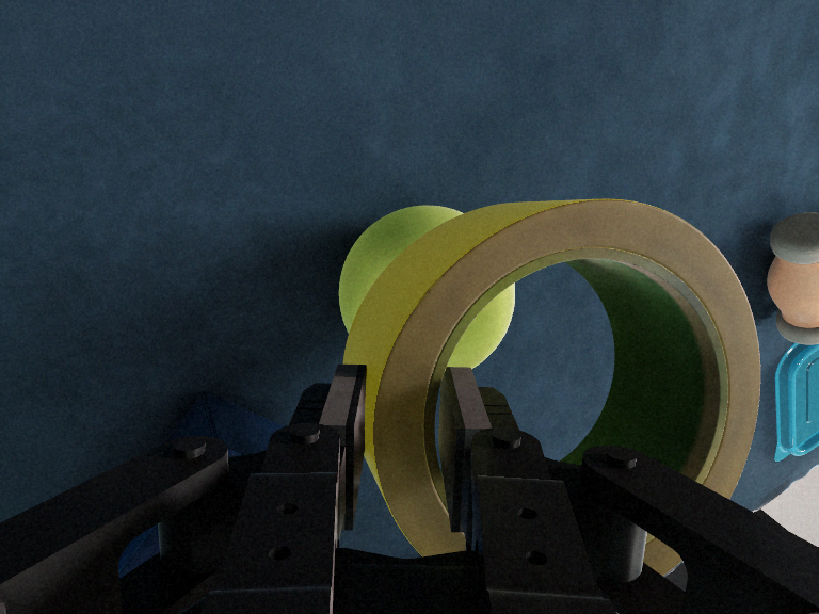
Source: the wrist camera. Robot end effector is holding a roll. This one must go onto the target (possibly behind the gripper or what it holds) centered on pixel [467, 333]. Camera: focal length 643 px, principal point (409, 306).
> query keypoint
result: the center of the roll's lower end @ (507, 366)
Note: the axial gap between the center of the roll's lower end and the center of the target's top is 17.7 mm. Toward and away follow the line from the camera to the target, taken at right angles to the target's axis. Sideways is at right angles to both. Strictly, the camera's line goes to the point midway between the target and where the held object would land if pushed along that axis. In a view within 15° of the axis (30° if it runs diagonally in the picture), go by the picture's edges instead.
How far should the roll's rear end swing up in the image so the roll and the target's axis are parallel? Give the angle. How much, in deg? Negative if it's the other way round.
-6

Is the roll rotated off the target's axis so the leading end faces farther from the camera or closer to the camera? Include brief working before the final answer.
If it were straight, the roll would be seen about 46° from end-on
It's seen about 26° from end-on
Its rear end leans 46 - 26 = 20° closer to the camera, so its leading end points farther from the camera
Final answer: Farther

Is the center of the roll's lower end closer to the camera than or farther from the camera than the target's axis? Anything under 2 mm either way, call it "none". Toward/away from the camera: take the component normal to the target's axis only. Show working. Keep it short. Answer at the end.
Leading end at (507, 366), target at (467, 333)
Gap along the axis ≈ 17.7 mm
Pushed straight on, it lands at (479, 340)
Its miss has a component of 13.6 px farther from the camera
Scale that way ≈ 2.24 px/mm
Offset = 13.6 / 2.24 = 6.1 mm
Final answer: Farther
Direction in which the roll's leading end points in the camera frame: [-0.24, -0.14, 0.96]
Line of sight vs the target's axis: 41 degrees
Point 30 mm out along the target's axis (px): (516, 380)
